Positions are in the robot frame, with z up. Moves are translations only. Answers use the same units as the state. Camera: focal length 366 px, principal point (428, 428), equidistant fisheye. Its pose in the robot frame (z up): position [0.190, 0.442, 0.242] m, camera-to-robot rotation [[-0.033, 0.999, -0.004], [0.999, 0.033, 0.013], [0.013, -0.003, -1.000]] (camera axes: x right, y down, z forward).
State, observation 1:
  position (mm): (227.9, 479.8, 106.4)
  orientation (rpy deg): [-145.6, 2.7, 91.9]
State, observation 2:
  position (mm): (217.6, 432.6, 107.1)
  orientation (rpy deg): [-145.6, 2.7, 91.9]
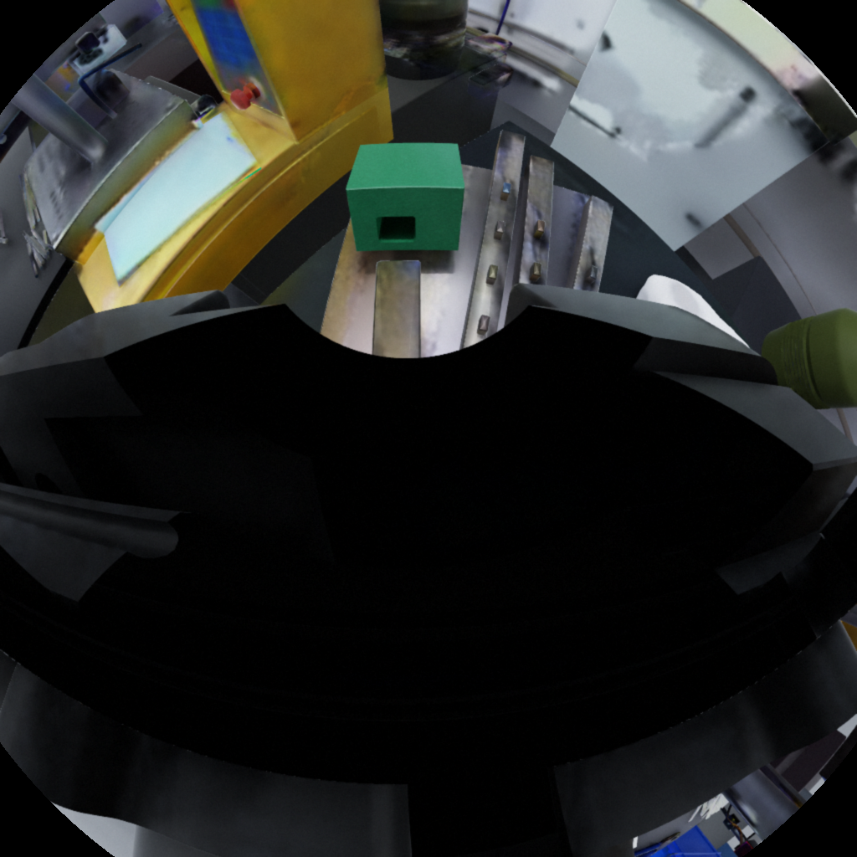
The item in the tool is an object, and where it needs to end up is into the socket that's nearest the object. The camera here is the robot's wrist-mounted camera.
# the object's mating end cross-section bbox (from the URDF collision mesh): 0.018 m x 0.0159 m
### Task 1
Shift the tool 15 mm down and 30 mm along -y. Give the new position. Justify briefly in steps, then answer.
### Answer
Now at (217.6, 432.6, 107.1)
Move by (0.0, -30.0, -15.0)
x: 217.6 + 0.0 = 217.6
y: 432.6 - 30.0 = 402.6
z: 107.1 - 15.0 = 92.1
Answer: (217.6, 402.6, 92.1)
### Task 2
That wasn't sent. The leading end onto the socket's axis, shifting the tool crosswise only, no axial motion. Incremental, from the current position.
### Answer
(1.7, -3.2, -4.0)
